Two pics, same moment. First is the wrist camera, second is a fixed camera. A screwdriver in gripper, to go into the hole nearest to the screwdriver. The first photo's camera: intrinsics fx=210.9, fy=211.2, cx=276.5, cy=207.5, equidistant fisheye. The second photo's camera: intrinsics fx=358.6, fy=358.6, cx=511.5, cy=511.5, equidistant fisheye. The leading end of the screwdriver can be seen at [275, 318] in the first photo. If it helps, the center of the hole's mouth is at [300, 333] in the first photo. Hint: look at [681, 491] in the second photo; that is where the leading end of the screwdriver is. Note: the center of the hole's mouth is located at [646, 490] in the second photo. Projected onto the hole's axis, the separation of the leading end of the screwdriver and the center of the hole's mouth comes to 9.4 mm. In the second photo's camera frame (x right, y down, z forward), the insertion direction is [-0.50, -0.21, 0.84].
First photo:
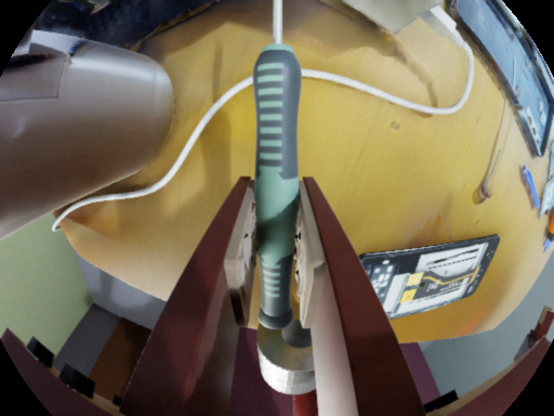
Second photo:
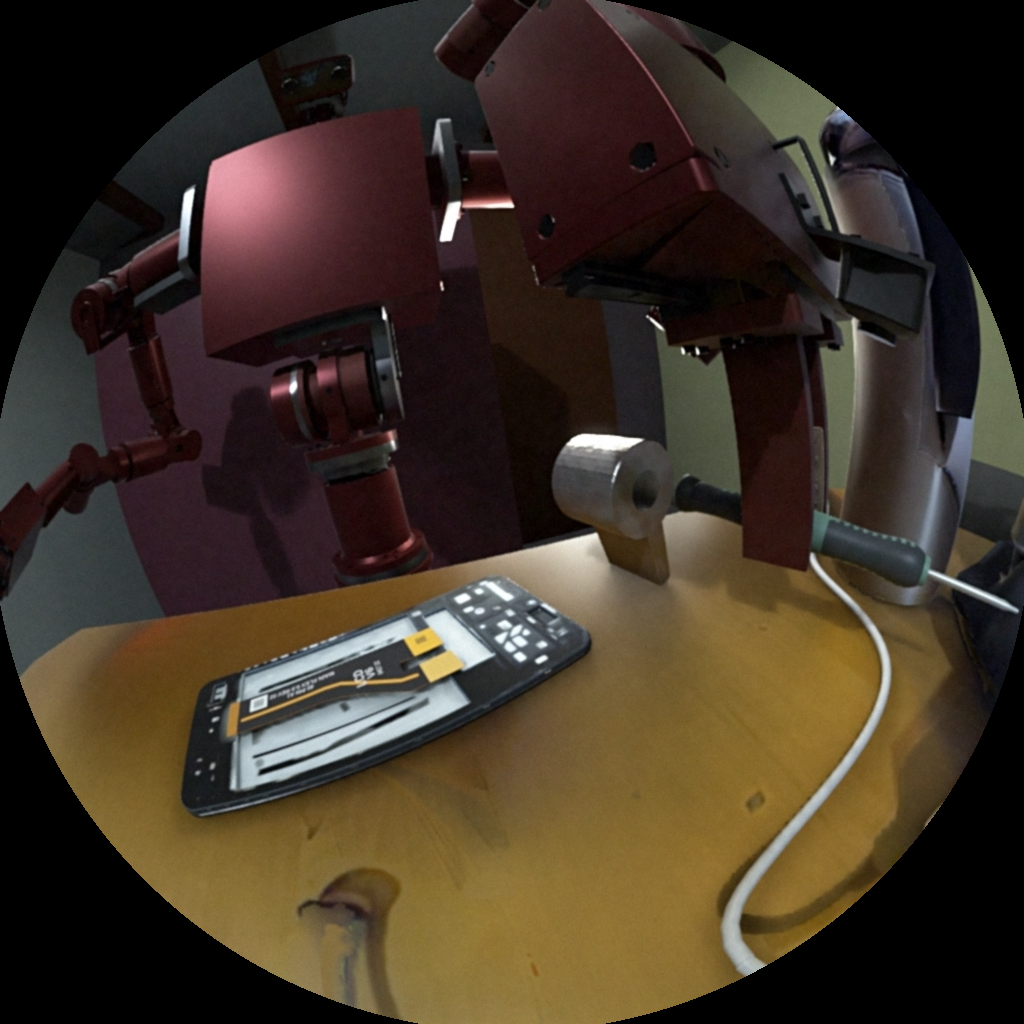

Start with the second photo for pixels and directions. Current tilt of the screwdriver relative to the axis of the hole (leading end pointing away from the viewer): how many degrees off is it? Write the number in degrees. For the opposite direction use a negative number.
-1
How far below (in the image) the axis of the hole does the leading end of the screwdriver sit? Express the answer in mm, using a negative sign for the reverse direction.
-2.6
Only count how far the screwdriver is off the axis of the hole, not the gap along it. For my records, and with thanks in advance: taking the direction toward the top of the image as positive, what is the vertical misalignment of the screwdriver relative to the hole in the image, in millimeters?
+2.6 mm
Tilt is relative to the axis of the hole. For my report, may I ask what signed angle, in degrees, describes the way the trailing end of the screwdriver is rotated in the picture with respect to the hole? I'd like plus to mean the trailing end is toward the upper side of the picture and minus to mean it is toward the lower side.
-3°
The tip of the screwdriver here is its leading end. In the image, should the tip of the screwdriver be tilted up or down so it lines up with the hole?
down
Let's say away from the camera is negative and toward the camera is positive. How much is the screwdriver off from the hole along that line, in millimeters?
-10.8 mm
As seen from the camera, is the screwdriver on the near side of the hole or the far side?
far
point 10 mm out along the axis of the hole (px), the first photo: [302, 320]
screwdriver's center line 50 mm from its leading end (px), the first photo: [276, 208]
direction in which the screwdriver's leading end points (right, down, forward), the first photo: [-0.01, 0.94, 0.35]
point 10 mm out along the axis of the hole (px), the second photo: [666, 495]
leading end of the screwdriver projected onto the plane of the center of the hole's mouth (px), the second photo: [662, 487]
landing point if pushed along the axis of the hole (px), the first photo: [275, 330]
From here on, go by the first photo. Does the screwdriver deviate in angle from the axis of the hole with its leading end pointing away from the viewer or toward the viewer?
toward
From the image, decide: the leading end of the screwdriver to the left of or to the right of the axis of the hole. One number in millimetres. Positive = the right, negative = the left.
-11.1
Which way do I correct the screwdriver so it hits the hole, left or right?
right
